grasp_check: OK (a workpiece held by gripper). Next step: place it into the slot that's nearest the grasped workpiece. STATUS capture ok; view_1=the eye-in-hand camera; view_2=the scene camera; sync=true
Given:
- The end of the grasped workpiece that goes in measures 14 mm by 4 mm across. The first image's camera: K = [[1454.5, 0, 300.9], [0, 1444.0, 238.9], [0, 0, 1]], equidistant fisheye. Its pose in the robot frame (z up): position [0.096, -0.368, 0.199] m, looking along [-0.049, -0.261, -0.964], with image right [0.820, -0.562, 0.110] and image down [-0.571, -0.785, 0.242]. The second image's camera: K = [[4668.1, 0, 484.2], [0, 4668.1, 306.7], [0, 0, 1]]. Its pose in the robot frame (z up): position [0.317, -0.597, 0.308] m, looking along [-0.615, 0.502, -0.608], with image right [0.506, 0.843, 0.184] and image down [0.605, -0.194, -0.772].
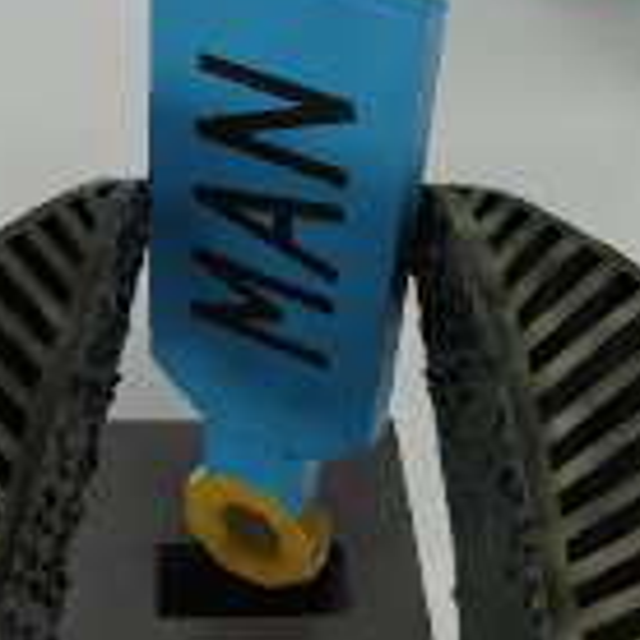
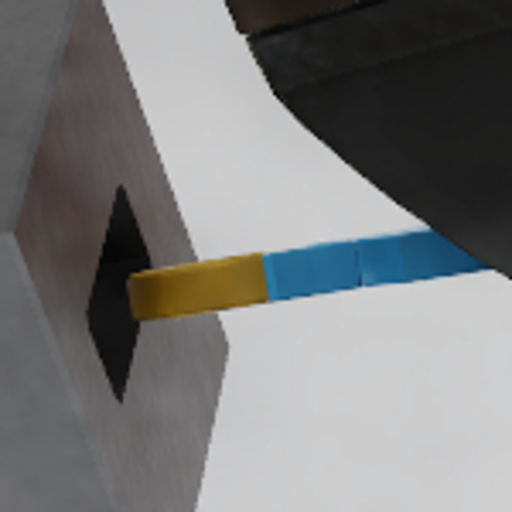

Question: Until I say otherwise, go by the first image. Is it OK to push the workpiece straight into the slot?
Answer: No. Turn the workpiece 33° counterclockwise, as seen from its tail end. Then push it straight in.
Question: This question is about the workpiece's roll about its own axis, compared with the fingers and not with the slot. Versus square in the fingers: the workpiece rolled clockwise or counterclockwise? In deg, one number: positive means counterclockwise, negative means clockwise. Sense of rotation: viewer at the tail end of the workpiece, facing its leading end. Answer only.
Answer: -28
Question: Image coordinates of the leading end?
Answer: (253, 565)
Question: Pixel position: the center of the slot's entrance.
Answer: (250, 579)
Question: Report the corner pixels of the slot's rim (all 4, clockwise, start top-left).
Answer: (151, 543), (341, 540), (352, 614), (153, 619)
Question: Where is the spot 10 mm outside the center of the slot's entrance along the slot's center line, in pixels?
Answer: (254, 516)
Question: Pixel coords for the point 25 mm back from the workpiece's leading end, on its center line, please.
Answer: (265, 390)
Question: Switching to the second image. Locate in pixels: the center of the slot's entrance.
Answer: (120, 292)
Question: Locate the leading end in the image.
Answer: (139, 297)
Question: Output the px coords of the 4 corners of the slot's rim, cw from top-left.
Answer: (120, 177), (154, 267), (120, 410), (84, 318)
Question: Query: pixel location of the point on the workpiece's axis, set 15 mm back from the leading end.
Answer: (313, 269)
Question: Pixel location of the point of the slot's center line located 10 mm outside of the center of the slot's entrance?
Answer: (235, 273)
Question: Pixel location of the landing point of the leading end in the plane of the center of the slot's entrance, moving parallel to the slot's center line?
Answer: (121, 300)
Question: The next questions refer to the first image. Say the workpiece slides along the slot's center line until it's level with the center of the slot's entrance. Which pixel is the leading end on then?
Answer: (253, 575)
